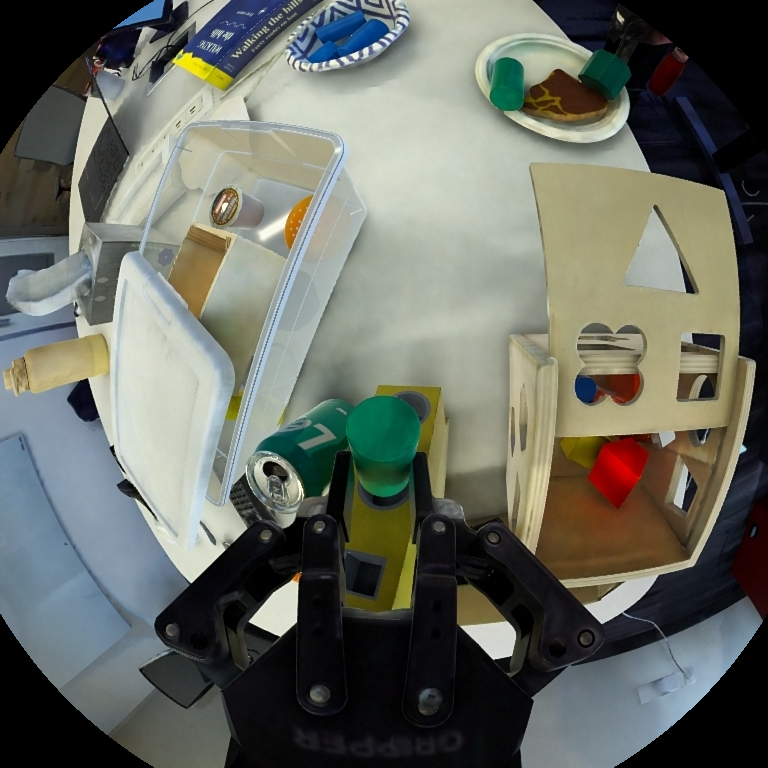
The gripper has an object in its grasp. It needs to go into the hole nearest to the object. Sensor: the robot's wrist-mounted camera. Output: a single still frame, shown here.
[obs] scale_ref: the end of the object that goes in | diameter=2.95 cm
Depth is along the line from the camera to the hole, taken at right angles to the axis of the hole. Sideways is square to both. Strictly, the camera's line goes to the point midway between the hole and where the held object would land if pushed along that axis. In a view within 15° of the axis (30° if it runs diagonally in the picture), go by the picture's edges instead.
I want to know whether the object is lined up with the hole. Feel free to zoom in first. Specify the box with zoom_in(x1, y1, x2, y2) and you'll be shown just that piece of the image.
zoom_in(290, 350, 480, 540)
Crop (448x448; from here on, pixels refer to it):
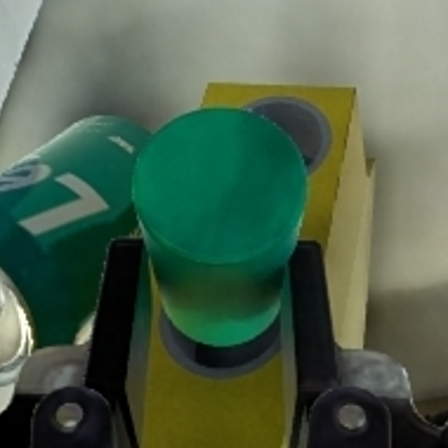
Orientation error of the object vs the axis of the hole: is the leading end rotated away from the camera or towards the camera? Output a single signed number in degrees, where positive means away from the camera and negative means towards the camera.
14.2
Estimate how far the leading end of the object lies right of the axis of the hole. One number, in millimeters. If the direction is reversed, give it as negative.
2.2
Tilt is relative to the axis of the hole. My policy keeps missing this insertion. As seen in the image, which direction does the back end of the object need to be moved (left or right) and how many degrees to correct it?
Left, 6.7 degrees
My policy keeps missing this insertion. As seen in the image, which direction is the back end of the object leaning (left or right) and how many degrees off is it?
Right, 6.7 degrees
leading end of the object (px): (222, 287)
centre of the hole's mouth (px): (225, 314)
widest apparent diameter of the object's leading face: 123 px
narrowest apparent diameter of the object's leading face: 115 px
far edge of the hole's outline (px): (203, 270)
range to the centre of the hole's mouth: 18.9 cm
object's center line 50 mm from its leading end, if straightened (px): (163, 164)
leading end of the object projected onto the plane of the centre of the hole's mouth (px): (234, 312)
